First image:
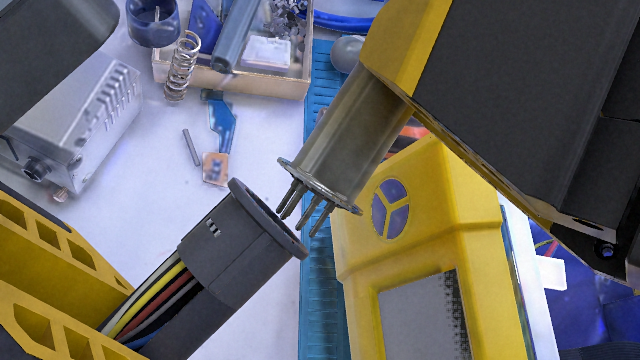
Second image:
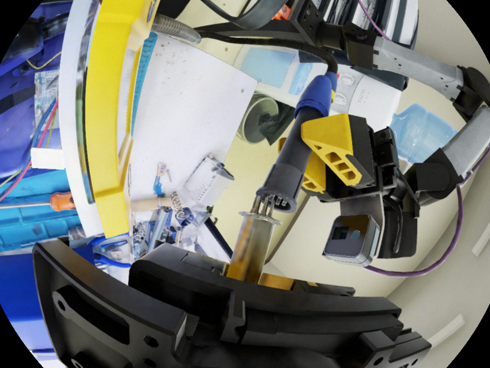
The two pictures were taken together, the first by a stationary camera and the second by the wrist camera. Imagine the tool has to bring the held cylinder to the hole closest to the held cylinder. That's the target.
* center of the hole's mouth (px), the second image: [275, 202]
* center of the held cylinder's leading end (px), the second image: [265, 198]
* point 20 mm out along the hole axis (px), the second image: [263, 228]
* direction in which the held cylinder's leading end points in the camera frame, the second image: [0.28, -0.93, 0.25]
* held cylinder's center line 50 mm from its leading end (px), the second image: [244, 273]
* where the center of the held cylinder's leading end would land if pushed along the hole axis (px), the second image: [267, 195]
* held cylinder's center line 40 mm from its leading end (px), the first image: [372, 106]
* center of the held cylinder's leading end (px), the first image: [294, 225]
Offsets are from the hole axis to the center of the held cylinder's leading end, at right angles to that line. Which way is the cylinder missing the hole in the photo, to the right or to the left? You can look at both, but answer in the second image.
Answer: It's missing it to the left.
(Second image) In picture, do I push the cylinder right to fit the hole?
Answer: Yes
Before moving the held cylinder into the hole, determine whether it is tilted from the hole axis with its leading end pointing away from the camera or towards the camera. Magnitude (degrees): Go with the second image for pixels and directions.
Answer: towards, 9°
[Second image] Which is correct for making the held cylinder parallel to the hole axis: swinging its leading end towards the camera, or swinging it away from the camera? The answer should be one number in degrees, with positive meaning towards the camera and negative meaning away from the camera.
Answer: -9
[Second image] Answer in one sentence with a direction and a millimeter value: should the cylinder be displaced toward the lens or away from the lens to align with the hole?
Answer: It should be displaced 4.0 mm away from the lens.
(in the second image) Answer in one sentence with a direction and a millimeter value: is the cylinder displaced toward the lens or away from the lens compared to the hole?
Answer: It is displaced 4.0 mm toward the lens.
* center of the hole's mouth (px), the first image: [271, 215]
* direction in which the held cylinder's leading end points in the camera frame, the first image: [-0.55, 0.83, 0.06]
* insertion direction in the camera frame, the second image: [0.44, -0.81, 0.38]
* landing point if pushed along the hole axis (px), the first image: [288, 231]
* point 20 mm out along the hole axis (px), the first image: [323, 164]
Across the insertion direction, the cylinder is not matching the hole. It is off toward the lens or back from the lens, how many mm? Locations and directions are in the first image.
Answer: Back from the lens, 5.0 mm.
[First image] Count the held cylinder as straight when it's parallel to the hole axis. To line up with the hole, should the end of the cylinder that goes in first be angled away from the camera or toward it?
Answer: toward
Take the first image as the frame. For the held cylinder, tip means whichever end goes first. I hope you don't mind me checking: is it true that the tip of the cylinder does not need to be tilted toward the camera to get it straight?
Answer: No
